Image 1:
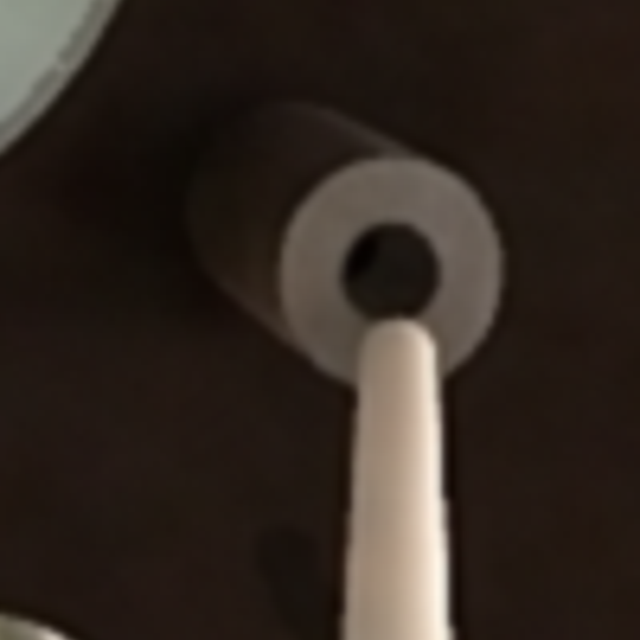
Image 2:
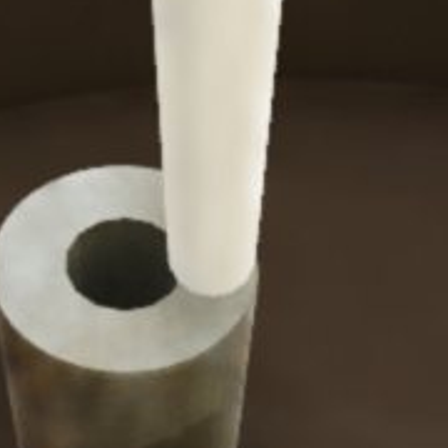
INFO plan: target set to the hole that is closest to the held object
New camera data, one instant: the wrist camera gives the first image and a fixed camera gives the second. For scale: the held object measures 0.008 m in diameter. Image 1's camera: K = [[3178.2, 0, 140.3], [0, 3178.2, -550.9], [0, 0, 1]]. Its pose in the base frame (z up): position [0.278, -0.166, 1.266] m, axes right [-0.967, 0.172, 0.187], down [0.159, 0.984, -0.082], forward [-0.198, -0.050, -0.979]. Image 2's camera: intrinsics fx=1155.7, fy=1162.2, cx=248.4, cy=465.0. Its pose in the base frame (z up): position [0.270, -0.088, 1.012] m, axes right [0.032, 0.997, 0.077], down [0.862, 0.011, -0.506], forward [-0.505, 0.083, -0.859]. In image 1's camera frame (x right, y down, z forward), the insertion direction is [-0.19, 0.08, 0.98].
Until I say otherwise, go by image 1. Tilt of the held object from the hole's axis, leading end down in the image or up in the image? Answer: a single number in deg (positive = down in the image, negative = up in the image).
0
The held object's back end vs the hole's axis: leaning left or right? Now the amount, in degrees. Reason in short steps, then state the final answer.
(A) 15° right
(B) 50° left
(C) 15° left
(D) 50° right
Leading end at (397, 356)
50 mm back along its center line: (397, 467)
If it were straight, that would be at (542, 463)
The difference has a component of 140.0 px left
At about 10.53 px/mm, that's 140.0 / 10.53 = 13.3 mm
Its back end leans asin(13.3 / 50) = 15° that way, so its leading end points right
=> C
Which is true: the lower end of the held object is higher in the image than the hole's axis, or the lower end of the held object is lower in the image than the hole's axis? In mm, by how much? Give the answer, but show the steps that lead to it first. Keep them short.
Leading end at (397, 356), hole at (391, 273)
Gap along the axis ≈ 3.2 mm
Pushed straight in, it lands at (389, 350)
Its miss has a component of 76.8 px down in the image
Scale that way ≈ 9.42 px/mm
Offset = 76.8 / 9.42 = 8.2 mm
=> Lower, 8.2 mm
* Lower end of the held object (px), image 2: (211, 255)
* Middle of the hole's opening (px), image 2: (124, 263)
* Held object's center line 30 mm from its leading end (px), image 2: (215, 57)
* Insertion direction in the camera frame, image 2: [-0.08, 0.51, 0.86]
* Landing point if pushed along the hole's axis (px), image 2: (209, 278)
